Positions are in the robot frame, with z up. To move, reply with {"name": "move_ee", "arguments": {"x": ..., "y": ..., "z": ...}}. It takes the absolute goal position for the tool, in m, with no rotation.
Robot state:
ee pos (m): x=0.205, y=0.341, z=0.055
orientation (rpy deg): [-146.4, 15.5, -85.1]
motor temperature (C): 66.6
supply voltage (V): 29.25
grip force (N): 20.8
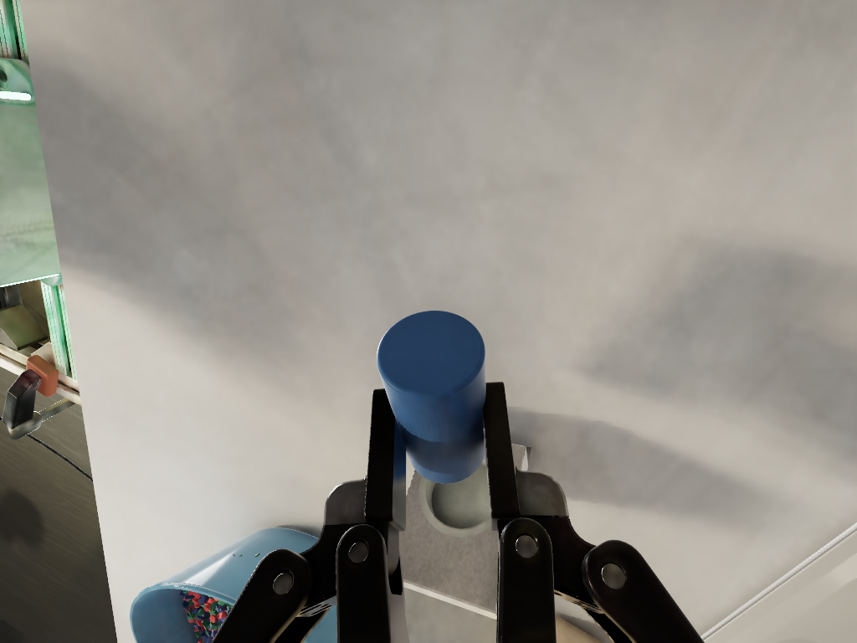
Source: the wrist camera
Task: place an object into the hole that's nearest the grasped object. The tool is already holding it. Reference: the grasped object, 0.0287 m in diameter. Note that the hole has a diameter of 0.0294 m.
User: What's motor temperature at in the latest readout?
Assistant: 66.6 C
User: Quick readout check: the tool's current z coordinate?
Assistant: 0.055 m
